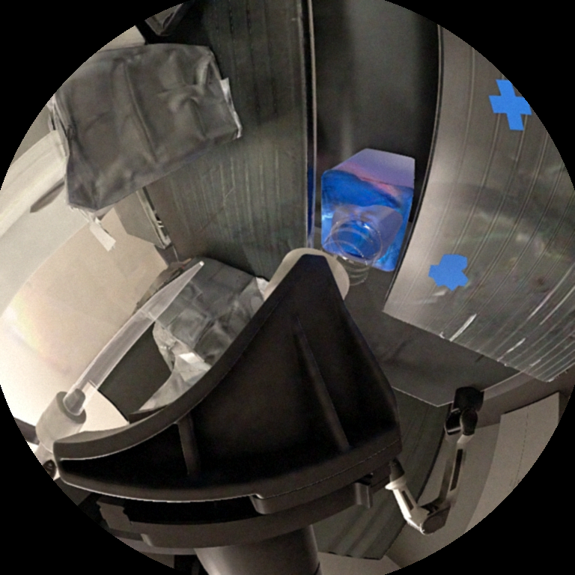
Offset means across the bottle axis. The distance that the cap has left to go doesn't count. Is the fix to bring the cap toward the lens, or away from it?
Toward the lens, 4.1 mm.
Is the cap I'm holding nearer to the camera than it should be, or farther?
It's farther than it should be.
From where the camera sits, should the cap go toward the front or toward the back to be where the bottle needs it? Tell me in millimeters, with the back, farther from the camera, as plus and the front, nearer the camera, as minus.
-4.1 mm
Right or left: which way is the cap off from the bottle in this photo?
It's off to the left.
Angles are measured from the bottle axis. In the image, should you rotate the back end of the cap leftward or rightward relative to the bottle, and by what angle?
Leftward, 5°
